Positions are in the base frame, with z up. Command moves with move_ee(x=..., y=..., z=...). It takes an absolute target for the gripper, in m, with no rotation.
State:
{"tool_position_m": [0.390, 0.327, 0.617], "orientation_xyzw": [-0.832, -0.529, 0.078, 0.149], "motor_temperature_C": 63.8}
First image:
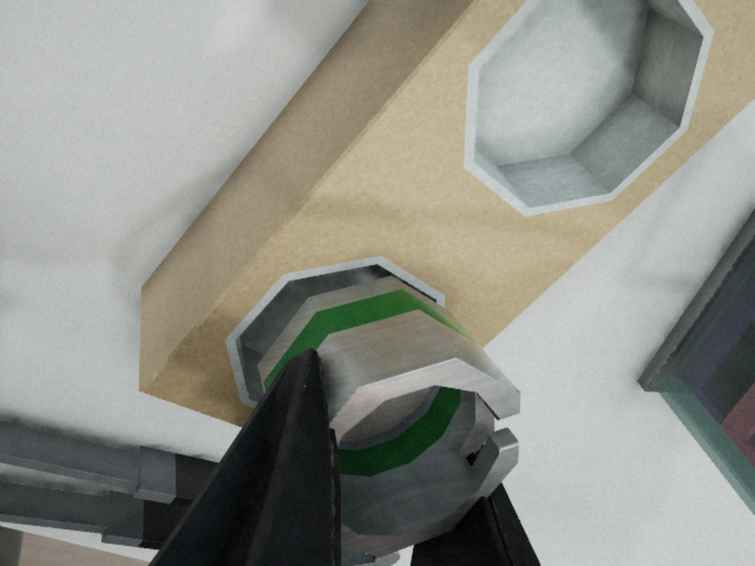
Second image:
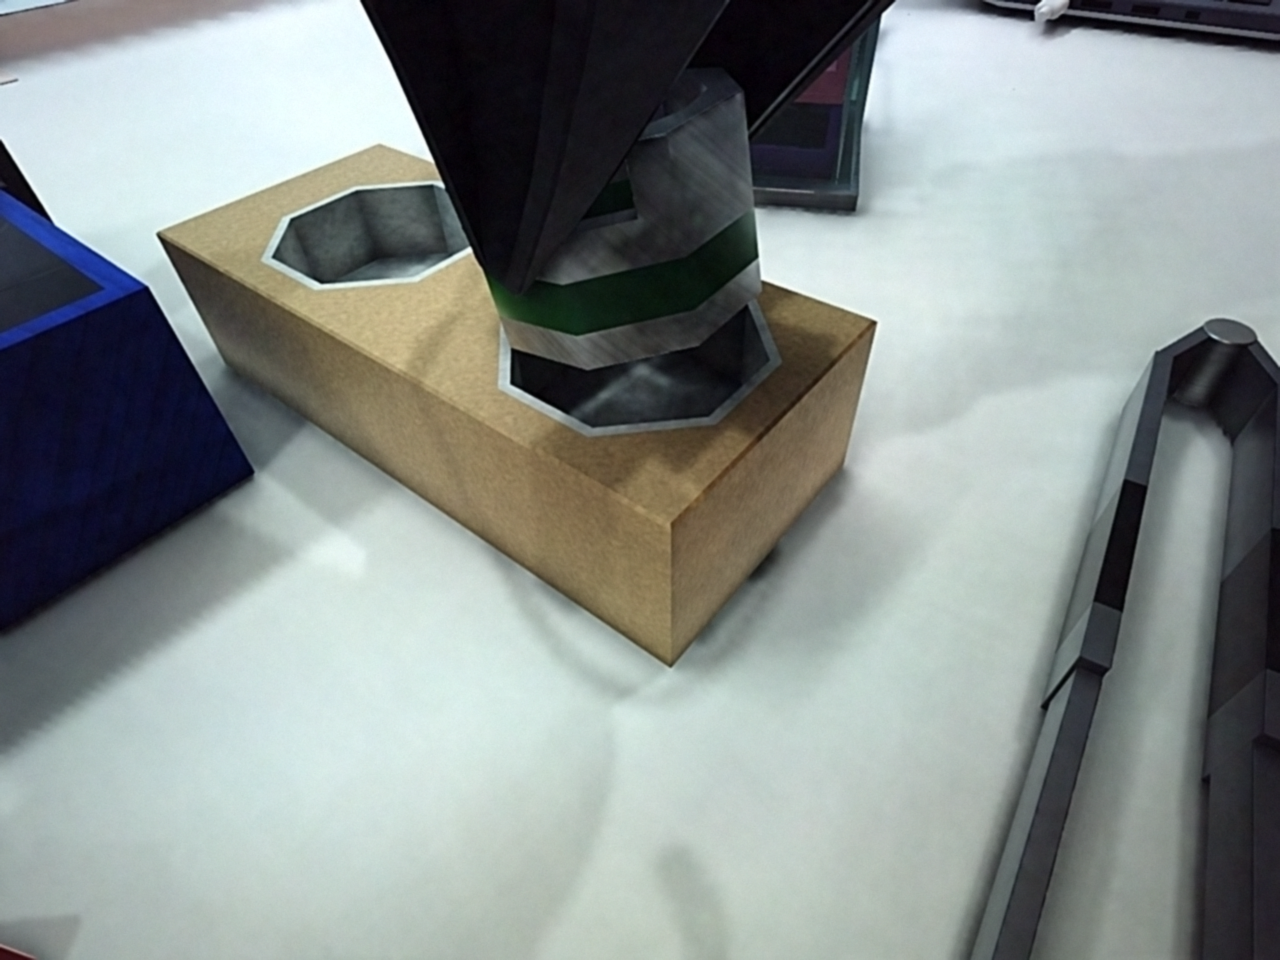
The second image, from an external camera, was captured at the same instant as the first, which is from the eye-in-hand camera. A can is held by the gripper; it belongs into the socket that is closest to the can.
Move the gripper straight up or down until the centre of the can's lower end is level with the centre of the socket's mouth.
move_ee(x=0.390, y=0.327, z=0.610)

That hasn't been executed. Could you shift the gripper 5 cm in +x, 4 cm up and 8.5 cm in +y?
move_ee(x=0.440, y=0.412, z=0.657)
